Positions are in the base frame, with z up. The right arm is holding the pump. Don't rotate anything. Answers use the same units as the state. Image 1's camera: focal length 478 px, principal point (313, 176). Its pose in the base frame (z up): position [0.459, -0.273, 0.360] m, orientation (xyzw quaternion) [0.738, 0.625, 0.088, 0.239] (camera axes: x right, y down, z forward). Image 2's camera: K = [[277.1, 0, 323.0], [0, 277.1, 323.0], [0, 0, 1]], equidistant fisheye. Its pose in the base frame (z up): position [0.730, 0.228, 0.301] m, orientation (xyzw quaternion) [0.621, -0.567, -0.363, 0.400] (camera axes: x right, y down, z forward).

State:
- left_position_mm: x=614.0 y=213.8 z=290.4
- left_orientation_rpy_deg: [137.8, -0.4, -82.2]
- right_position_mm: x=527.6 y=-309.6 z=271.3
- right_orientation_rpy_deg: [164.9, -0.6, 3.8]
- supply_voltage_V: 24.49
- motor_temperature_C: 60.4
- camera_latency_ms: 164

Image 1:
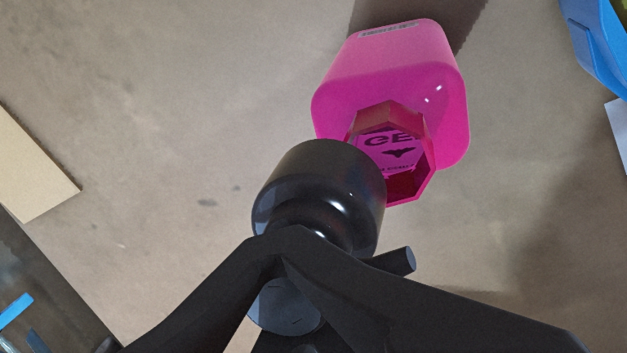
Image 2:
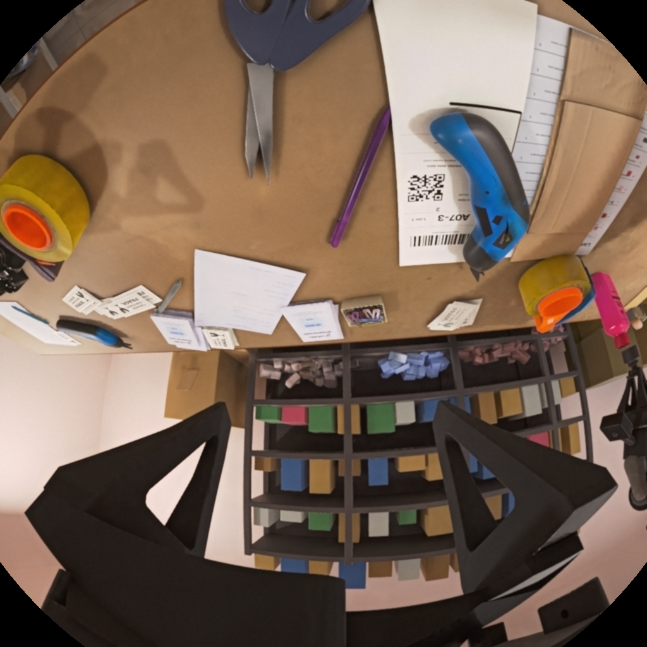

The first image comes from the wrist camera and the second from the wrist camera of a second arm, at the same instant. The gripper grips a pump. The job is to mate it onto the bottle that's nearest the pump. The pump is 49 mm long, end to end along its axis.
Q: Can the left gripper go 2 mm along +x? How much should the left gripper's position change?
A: x=2.0 y=0.0 z=0.0

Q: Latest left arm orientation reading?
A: [137.8, -0.4, -82.2]
